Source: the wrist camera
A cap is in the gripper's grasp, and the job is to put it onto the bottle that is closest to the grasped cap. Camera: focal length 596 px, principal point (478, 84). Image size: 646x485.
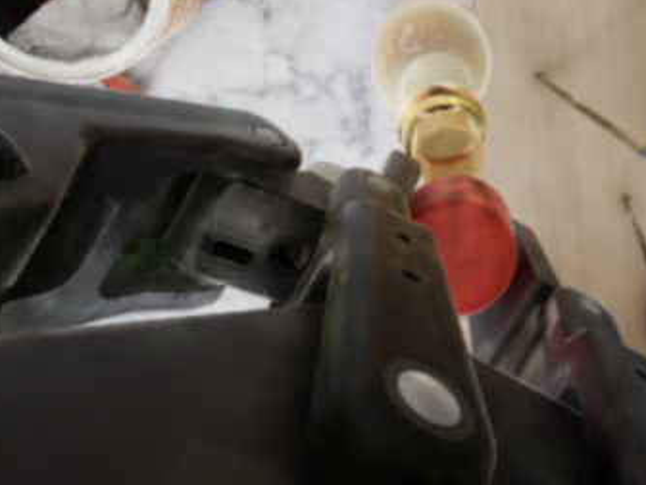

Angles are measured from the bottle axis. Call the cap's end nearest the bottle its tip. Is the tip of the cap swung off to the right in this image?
Yes.
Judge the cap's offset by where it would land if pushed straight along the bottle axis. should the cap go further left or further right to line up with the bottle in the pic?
further right
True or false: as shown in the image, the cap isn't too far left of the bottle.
False
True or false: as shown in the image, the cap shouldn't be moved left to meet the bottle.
True
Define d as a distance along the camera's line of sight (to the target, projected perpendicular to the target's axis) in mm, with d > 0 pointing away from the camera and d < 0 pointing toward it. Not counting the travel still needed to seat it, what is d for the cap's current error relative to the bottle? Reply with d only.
0.9
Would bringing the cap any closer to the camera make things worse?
No
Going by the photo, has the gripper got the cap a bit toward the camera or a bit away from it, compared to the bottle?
A bit away from the camera, 0.9 mm.
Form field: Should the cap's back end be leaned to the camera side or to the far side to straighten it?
The back end should be leaned 7° to the far side.
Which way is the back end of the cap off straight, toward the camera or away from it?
Toward the camera, by 7°.
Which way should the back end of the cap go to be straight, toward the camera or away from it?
Away from the camera, by 7°.
